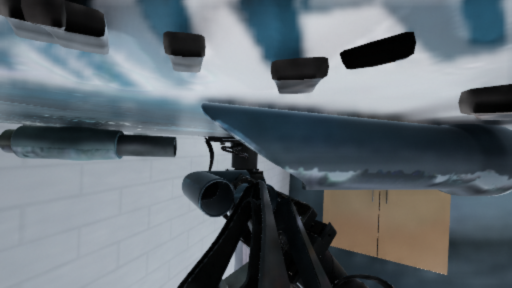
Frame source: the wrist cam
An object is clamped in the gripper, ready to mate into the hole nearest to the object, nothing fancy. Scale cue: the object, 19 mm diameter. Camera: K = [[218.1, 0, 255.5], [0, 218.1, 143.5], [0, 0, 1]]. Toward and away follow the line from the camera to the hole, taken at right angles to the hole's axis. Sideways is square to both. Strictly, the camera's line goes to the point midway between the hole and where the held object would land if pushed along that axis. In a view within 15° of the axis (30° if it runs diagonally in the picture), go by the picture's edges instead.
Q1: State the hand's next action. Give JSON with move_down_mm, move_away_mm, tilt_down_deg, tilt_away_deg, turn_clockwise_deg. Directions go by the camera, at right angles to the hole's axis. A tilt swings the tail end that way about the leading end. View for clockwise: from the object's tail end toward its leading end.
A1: {"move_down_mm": 9.2, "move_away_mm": -14.3, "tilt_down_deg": 12, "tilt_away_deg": -2, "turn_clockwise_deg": 0}
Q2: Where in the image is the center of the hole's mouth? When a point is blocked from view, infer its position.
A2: x=217, y=198
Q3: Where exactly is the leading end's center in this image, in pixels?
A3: x=244, y=197
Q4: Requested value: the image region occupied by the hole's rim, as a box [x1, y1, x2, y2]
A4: [201, 181, 233, 215]
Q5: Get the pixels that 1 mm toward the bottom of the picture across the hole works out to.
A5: 1.5
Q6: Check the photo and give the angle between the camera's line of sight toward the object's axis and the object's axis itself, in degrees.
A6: 35 deg
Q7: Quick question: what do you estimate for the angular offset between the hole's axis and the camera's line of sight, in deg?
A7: 25 deg
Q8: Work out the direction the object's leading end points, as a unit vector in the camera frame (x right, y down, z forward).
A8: [-0.62, 0.14, 0.77]
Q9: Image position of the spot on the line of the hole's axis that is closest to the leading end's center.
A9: x=222, y=200
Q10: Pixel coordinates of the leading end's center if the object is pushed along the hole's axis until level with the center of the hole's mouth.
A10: x=239, y=194
